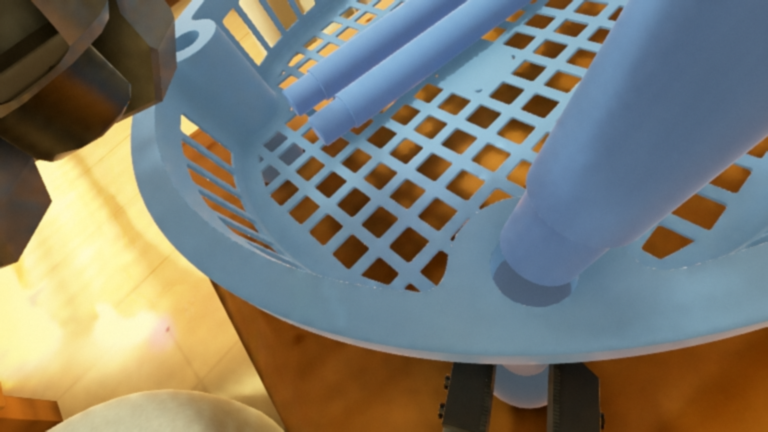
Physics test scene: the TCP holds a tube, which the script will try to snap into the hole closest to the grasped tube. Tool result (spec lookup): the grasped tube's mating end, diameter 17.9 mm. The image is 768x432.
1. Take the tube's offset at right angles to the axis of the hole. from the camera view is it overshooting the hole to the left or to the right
to the right
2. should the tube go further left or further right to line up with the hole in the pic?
further left
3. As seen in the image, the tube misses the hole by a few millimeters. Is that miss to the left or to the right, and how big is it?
To the right, 0.7 mm
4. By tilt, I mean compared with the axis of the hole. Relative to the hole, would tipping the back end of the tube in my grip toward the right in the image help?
No
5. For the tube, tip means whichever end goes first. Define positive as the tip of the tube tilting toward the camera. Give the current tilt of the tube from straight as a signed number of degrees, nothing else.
7.7
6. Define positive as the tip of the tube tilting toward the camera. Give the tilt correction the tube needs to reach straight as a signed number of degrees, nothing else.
-7.7
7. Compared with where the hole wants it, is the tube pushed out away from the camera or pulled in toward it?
Pushed out
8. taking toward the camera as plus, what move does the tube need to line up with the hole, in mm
+2.6 mm
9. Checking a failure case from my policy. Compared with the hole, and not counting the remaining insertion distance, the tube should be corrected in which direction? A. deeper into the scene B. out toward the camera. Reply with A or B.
B
